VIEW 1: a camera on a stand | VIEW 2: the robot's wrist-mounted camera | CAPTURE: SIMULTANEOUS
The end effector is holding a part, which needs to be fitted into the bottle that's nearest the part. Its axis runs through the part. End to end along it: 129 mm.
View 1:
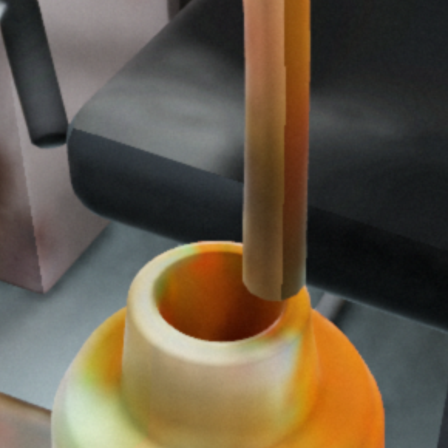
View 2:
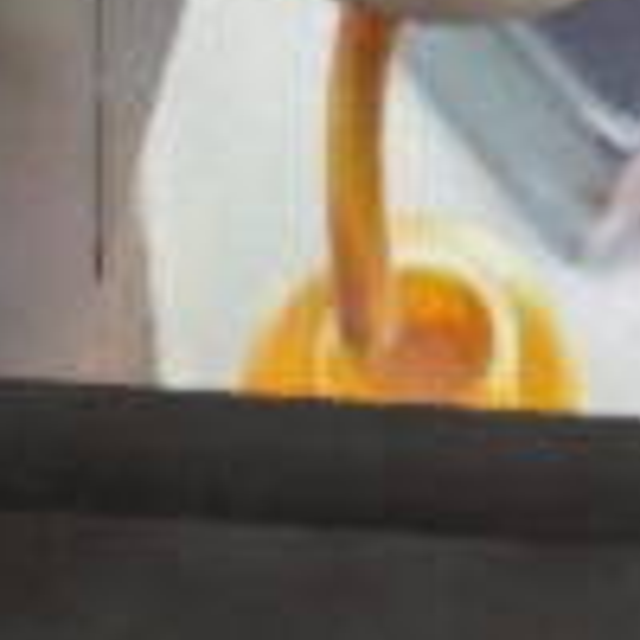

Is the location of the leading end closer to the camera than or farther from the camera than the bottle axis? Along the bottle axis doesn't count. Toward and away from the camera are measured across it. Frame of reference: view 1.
Closer

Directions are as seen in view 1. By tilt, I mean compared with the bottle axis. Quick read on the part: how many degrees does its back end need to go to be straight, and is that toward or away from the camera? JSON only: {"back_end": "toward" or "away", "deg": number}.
{"back_end": "away", "deg": 5.6}

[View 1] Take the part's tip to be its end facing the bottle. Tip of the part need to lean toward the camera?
Yes

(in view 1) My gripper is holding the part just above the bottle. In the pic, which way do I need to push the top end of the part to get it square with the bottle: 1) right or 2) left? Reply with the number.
1

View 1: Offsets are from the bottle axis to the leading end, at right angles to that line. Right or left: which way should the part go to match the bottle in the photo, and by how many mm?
Left, 6.0 mm

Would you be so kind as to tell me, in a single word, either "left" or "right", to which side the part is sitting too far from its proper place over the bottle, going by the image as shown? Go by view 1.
right
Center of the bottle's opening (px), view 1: x=220, y=296
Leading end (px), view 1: x=275, y=281
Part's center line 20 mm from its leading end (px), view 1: x=264, y=142
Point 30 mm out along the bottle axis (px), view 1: x=216, y=65
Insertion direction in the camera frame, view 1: [-0.15, 0.66, 0.73]
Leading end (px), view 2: x=366, y=331
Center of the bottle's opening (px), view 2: x=424, y=335
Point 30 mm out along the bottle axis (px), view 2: x=447, y=233
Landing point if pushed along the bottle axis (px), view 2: x=364, y=347
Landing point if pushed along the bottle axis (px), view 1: x=274, y=314
